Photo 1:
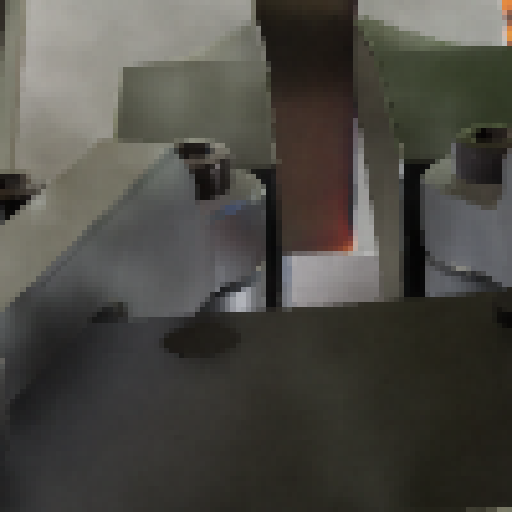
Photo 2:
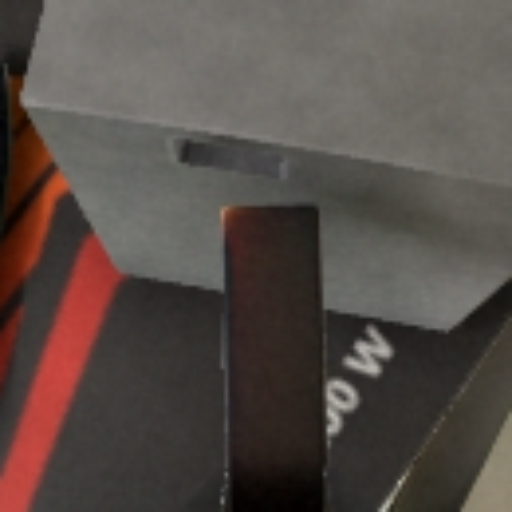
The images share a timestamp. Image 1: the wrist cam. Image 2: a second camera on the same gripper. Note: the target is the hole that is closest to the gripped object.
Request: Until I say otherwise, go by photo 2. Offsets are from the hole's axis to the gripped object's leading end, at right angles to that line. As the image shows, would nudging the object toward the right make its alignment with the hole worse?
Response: Yes
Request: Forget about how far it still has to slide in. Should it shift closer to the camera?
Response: Yes
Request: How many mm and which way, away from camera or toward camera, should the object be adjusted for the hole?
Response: 2.7 mm toward the camera.
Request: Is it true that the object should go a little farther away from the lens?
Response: No
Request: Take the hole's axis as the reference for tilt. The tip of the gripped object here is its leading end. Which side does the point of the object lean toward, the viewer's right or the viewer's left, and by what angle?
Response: The viewer's left, 11°
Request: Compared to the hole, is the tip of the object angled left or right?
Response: Left.
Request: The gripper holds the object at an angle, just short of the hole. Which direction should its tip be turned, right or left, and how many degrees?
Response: Right, 11 degrees
